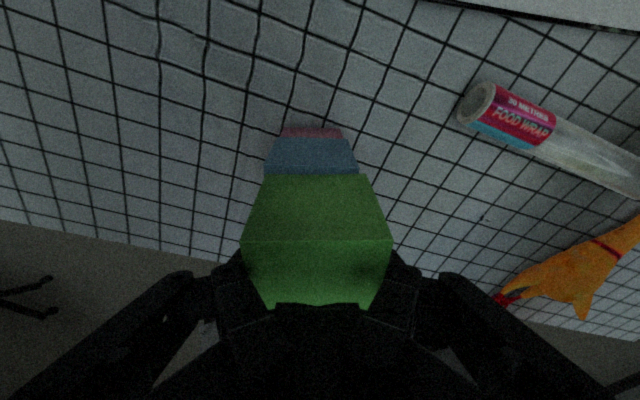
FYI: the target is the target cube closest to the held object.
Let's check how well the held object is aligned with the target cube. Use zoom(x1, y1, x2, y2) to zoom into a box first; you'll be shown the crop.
zoom(220, 130, 420, 330)
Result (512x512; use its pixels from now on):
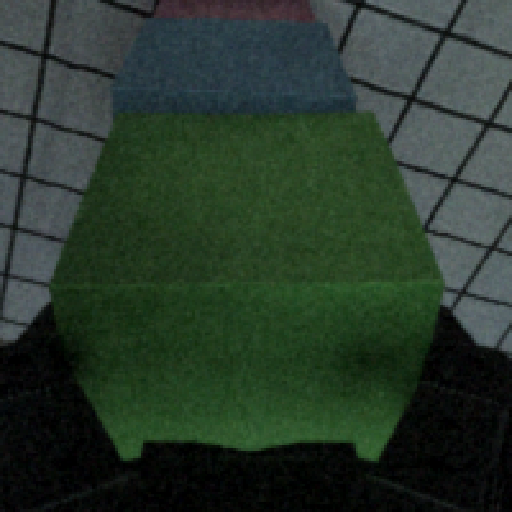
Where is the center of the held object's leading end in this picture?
x=246, y=211
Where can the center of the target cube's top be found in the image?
x=231, y=199
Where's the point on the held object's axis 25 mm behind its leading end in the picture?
x=247, y=264
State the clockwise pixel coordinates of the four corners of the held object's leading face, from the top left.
x=116, y=110, x=374, y=109, x=351, y=293, x=141, y=295
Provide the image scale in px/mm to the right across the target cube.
3.2
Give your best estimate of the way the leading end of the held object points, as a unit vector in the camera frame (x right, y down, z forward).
[-0.02, -0.54, 0.84]
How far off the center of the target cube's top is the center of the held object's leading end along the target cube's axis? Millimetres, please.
2.1 mm
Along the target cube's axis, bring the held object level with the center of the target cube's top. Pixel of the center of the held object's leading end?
x=246, y=207
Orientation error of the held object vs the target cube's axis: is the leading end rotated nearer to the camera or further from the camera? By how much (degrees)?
nearer, 1°
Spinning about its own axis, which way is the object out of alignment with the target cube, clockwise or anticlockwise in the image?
It's out anticlockwise.
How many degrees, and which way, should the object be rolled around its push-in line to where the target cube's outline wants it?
2° clockwise.
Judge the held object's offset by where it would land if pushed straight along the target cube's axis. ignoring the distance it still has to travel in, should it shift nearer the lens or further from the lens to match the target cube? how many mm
nearer the lens, 3.2 mm
